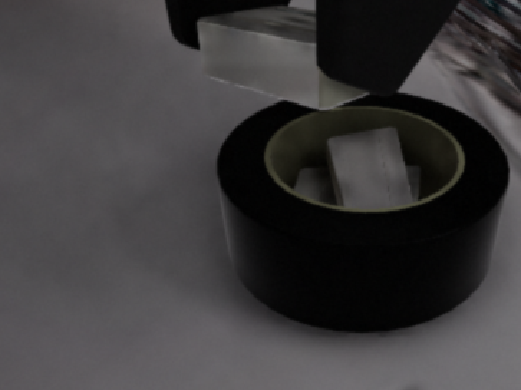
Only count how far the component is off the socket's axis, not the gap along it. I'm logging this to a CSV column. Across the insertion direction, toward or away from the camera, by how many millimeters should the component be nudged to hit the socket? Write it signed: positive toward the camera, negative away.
-14.1
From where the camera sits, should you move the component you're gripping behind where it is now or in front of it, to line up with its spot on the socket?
Behind
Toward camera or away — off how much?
14.1 mm toward the camera.
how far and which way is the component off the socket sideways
11.3 mm left
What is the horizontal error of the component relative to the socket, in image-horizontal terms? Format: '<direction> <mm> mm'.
left 11.3 mm
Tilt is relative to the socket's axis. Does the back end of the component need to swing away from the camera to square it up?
No
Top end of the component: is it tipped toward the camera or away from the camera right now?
away
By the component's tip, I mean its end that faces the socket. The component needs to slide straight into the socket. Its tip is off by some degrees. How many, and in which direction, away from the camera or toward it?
10 degrees, toward the camera.
